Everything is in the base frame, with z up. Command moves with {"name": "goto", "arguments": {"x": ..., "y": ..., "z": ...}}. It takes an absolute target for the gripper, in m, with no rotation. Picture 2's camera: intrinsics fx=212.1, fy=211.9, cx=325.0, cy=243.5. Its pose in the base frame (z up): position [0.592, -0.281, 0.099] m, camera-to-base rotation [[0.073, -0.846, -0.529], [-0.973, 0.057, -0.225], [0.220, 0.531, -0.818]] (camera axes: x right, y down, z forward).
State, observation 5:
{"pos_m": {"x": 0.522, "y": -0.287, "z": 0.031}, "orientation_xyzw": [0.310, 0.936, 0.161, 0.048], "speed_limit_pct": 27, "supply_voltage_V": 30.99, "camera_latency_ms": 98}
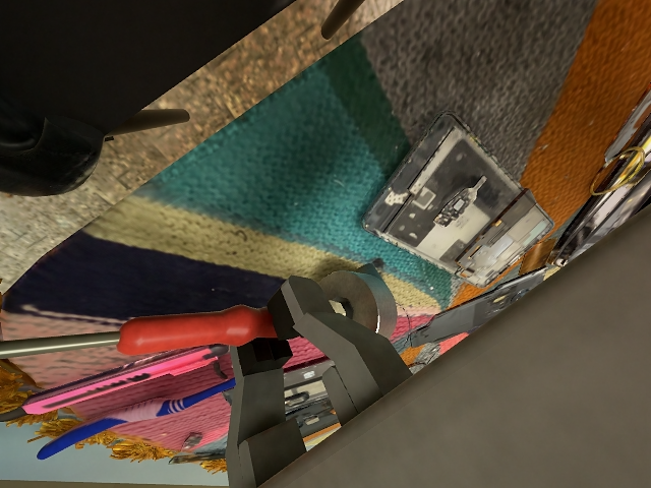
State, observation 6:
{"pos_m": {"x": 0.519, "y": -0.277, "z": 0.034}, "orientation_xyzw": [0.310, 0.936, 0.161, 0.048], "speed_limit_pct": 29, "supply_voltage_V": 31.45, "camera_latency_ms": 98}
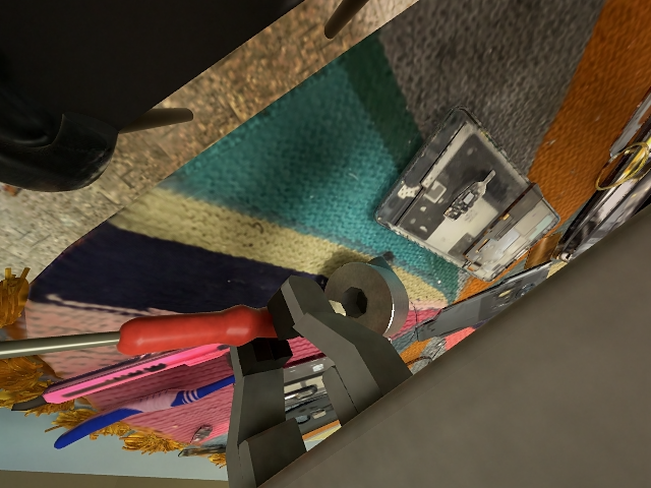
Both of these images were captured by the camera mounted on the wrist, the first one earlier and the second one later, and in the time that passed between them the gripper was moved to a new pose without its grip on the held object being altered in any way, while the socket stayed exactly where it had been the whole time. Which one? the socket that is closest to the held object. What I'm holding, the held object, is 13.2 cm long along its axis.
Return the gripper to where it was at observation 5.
{"name": "goto", "arguments": {"x": 0.522, "y": -0.287, "z": 0.031}}
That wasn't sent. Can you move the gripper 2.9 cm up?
{"name": "goto", "arguments": {"x": 0.519, "y": -0.277, "z": 0.063}}
